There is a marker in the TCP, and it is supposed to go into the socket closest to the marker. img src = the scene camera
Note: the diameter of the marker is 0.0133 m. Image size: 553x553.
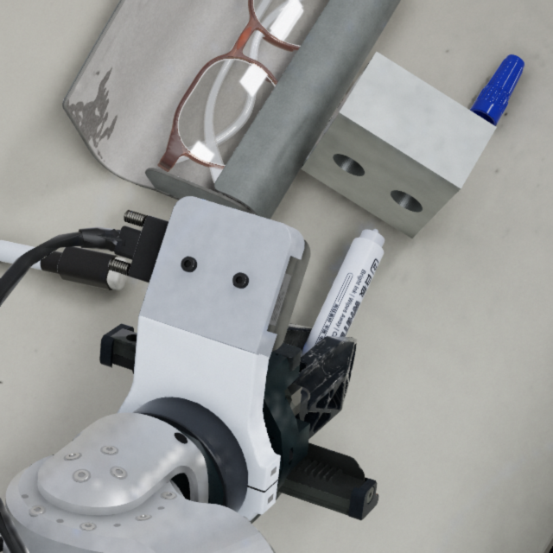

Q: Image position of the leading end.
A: (376, 229)

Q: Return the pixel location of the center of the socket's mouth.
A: (406, 201)

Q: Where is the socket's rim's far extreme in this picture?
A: (402, 207)

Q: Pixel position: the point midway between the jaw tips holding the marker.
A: (334, 338)

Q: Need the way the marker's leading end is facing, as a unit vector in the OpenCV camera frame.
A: [0.40, -0.84, 0.36]

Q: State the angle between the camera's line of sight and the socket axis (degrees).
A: 67.6°

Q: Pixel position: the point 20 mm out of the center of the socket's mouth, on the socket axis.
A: (383, 240)

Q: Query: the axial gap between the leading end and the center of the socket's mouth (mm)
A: 19.8 mm

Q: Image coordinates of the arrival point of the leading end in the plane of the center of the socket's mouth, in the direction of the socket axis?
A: (399, 190)

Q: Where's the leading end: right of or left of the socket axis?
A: left

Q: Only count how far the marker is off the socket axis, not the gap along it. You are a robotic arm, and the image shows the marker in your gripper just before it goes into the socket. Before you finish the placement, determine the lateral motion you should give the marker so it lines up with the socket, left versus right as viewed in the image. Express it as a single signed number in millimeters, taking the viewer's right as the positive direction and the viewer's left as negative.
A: +4.6 mm

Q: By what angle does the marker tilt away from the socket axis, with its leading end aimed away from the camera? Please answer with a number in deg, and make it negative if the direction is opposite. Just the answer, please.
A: +2.0

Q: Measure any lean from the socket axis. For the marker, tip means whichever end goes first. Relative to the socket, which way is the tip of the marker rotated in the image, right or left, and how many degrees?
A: Left, 5.4 degrees

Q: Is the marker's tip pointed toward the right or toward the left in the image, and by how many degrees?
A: Toward the left, 5.4°

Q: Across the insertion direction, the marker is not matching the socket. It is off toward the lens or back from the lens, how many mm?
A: Toward the lens, 6.3 mm.
